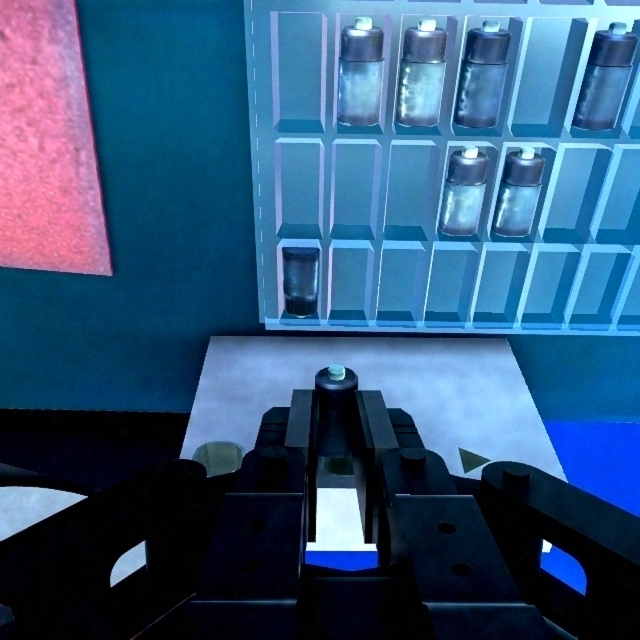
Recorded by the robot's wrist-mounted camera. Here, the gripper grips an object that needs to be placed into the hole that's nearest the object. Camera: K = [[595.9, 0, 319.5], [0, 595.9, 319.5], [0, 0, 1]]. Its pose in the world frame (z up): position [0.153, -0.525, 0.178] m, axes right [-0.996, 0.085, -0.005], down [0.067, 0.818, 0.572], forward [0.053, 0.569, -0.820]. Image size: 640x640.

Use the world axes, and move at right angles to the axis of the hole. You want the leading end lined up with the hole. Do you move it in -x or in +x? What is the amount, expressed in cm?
-x, 0.31 cm

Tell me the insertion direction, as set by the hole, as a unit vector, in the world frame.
[0.09, 1.00, 0.00]

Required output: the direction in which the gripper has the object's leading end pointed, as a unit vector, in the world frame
[0.09, 0.99, 0.10]

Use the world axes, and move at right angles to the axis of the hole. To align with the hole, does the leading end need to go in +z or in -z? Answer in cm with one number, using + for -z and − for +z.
0.15

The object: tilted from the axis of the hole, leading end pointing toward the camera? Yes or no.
Yes

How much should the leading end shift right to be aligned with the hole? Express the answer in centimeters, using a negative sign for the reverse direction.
0.30

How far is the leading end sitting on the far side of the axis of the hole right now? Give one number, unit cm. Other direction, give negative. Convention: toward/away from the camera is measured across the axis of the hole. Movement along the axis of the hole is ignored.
-0.17

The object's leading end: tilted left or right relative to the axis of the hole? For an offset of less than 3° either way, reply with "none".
none

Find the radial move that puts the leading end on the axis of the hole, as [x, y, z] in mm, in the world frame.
[-3.1, 0.3, -1.5]

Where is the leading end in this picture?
(334, 446)

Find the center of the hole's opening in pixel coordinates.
(345, 459)

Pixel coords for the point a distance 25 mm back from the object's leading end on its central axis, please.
(336, 372)

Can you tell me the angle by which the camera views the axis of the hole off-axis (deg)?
42°

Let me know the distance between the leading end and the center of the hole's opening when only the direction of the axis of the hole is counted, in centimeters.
0.67 cm

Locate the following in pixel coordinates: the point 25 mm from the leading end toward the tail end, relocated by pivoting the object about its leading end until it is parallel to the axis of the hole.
(337, 378)

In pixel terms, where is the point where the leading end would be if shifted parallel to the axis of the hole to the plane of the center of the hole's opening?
(334, 463)

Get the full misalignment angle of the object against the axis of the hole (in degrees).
6°
